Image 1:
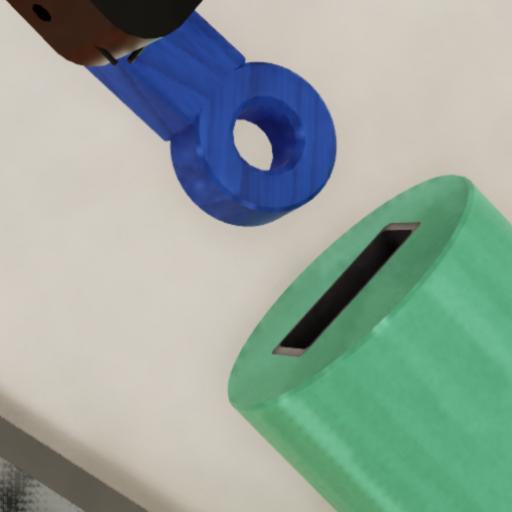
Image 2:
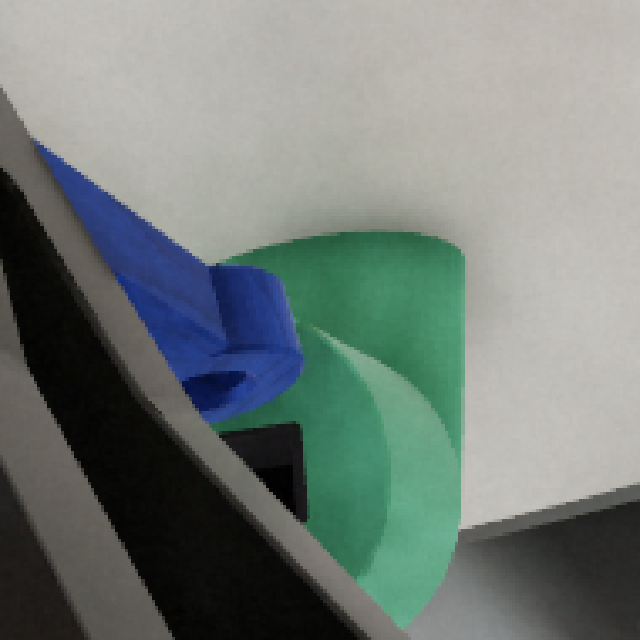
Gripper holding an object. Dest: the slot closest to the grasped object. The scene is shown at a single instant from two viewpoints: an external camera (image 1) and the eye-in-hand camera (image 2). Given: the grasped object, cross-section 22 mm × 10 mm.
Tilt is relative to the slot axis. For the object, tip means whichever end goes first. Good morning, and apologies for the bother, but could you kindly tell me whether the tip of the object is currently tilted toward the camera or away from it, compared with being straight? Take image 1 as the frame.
Toward
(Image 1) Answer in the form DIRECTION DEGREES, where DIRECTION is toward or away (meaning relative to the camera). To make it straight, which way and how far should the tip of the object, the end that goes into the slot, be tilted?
away 5
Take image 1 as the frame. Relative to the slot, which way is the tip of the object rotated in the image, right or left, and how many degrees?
Right, 3 degrees
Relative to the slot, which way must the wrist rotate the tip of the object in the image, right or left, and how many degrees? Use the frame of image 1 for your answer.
Left, 3 degrees
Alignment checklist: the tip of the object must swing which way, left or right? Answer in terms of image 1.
left
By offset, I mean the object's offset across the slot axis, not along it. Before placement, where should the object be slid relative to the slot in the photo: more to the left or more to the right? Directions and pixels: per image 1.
It should be slid more to the left.
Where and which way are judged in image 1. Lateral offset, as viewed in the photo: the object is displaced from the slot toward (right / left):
Right
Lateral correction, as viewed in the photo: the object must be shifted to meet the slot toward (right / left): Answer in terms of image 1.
Left
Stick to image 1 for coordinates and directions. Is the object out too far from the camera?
Yes
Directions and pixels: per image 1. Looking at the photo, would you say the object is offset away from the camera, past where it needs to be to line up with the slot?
Yes
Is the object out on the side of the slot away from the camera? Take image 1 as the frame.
Yes
